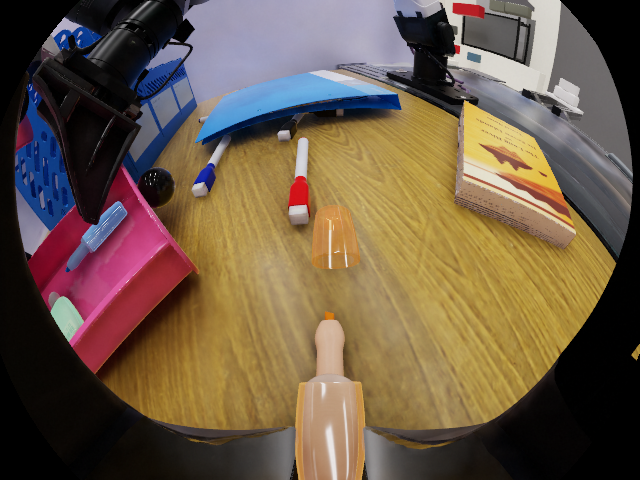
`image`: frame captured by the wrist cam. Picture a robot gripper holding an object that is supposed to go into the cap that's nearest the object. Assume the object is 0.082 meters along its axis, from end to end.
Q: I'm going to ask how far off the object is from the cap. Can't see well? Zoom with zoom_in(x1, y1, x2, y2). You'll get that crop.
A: zoom_in(250, 240, 470, 460)
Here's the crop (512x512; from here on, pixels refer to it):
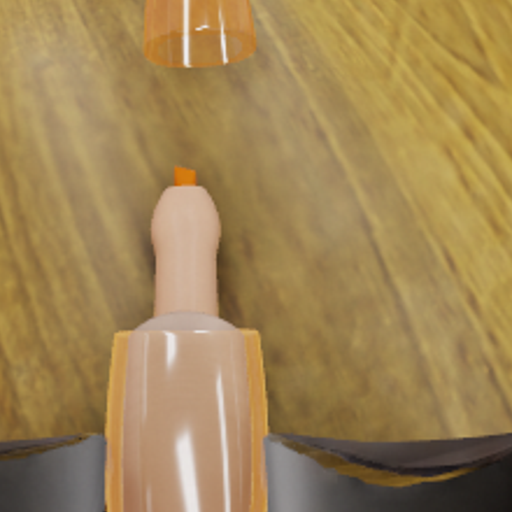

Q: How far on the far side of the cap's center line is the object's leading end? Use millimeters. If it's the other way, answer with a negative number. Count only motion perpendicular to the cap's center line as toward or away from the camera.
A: 2.5

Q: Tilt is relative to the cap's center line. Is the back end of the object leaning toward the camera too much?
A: Yes

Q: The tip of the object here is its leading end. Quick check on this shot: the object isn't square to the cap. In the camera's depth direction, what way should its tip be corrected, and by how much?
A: Toward the camera, 1.9°

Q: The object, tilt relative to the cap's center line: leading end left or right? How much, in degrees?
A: Right, 0.9°

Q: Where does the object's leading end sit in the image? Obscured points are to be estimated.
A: (184,166)

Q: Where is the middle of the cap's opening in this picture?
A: (199,49)

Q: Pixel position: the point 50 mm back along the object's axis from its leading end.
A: (187,423)

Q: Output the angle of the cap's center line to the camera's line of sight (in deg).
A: 56.3°

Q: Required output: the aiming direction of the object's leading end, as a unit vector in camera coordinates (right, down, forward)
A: [0.01, -0.76, 0.66]

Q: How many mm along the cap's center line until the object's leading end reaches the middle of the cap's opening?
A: 26.3 mm

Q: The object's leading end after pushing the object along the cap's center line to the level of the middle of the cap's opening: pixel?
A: (180,56)
